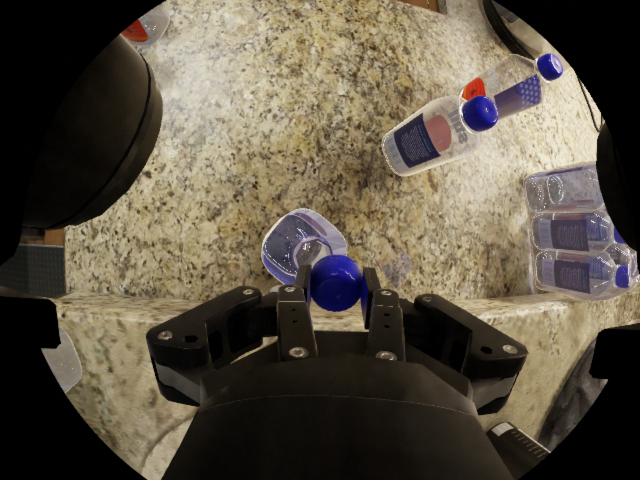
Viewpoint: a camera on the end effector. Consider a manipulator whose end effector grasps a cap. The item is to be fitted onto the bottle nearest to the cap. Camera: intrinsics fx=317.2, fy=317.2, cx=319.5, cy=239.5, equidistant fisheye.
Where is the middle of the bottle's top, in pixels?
(315, 258)
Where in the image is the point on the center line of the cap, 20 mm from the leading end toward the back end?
(336, 294)
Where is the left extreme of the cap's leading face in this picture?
(310, 273)
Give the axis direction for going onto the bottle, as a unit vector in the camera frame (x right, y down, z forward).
[-0.17, -0.04, 0.98]
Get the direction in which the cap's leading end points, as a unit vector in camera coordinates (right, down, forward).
[0.04, -0.43, 0.90]
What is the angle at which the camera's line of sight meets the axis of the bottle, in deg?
11°
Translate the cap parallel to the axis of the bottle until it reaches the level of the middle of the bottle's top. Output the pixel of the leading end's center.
(329, 271)
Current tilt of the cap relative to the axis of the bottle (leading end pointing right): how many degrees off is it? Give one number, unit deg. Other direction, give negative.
11
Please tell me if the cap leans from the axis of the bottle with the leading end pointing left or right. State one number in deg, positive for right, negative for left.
11
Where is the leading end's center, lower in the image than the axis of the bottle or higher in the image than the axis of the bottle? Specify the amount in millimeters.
Lower, 9.1 mm
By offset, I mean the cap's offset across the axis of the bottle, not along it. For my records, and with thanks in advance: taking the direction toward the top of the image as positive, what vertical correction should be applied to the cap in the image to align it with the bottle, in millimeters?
+9.1 mm
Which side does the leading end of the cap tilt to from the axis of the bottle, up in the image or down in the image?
Up
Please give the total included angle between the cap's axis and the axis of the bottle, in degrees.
26°
